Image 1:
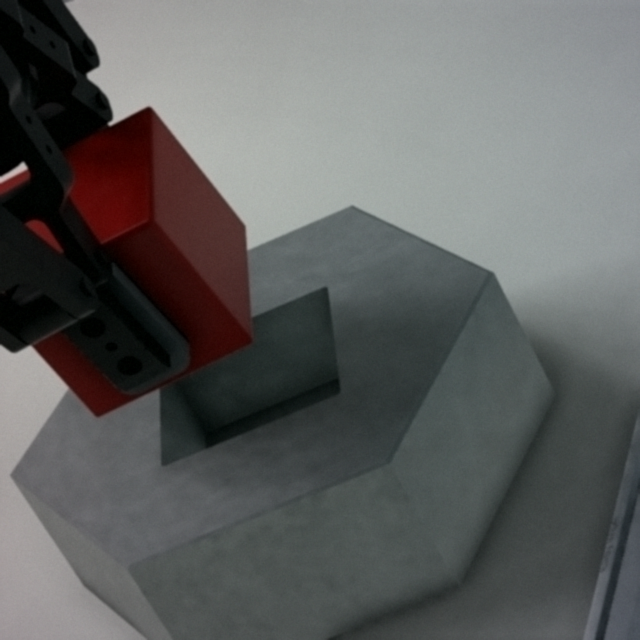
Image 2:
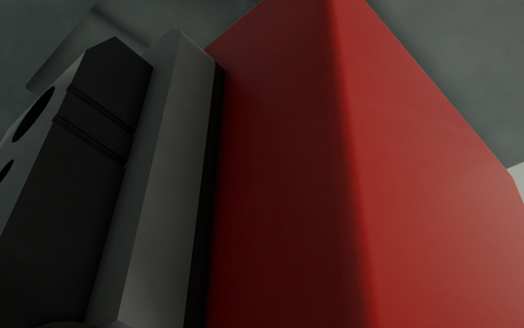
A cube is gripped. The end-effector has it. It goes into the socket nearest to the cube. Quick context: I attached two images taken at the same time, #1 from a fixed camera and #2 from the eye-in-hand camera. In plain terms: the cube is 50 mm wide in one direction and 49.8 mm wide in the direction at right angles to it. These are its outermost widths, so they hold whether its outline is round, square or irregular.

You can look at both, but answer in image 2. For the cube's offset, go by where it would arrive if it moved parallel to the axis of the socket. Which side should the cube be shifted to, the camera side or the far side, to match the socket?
The far side, 4 mm.

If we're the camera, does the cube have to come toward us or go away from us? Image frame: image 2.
away from us

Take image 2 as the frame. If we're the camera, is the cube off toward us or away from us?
toward us

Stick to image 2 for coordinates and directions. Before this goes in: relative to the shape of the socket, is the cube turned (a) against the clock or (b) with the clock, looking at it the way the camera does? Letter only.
b

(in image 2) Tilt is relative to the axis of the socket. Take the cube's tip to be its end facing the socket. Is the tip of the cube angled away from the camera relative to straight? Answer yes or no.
yes

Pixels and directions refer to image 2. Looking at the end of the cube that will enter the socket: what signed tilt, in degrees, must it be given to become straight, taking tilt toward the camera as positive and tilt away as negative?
9°

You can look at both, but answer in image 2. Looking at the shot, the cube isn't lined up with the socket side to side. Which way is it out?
Right
